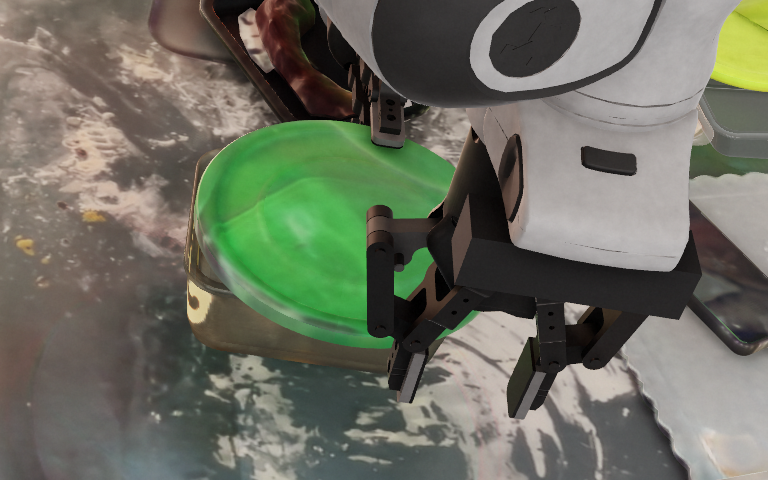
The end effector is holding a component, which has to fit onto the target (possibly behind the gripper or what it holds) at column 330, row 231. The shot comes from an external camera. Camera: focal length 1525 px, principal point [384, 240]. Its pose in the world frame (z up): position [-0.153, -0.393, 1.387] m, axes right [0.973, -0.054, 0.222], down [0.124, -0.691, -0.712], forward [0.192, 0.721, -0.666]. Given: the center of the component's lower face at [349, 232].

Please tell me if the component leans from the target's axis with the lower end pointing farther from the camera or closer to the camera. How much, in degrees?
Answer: 0°

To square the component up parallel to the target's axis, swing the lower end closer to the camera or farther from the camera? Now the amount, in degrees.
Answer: 0°

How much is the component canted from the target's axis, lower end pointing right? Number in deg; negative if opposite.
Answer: 0

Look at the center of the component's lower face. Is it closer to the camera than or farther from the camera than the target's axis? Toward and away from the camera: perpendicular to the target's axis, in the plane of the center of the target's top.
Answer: closer

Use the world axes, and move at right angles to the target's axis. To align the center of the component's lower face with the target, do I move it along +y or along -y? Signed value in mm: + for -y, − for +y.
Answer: -8.8

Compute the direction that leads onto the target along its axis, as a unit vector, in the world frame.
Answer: [0.00, 0.00, -1.00]

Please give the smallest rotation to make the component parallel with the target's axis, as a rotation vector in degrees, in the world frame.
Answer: [0, 0, 0]

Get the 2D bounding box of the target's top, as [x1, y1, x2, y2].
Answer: [180, 140, 471, 328]

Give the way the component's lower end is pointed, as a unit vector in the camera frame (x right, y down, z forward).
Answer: [-0.22, 0.72, 0.66]

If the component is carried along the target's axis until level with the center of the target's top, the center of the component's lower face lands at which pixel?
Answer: [346, 243]

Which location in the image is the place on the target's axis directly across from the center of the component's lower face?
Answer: [333, 220]
